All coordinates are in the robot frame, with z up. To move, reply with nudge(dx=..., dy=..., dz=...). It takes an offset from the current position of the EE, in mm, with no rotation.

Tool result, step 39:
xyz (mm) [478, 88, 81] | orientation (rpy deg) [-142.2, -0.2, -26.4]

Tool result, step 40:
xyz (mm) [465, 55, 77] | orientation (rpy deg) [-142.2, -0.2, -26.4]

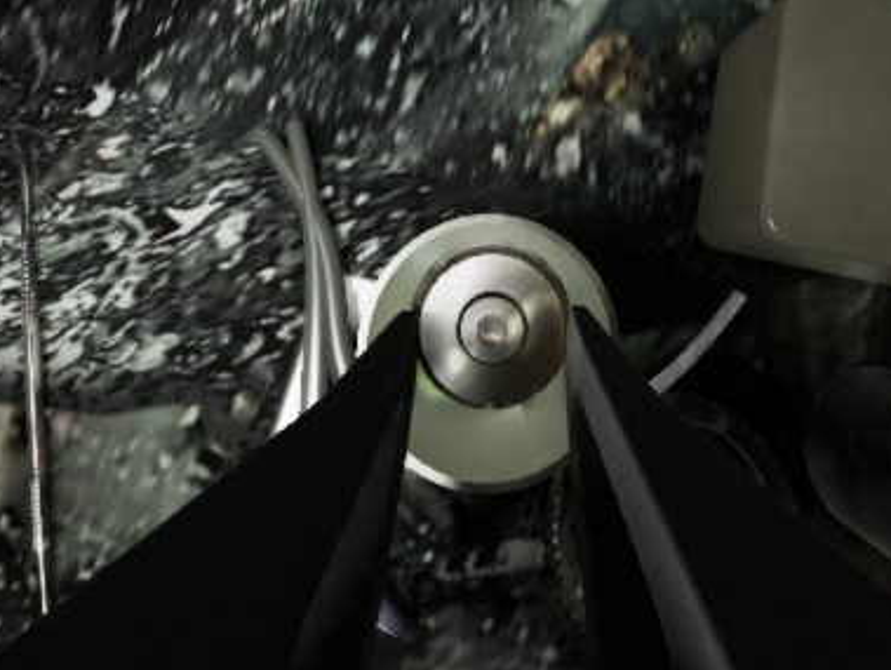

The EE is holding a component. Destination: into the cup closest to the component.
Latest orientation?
[-142.2, -0.2, -26.4]
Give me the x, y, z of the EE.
[465, 55, 77]
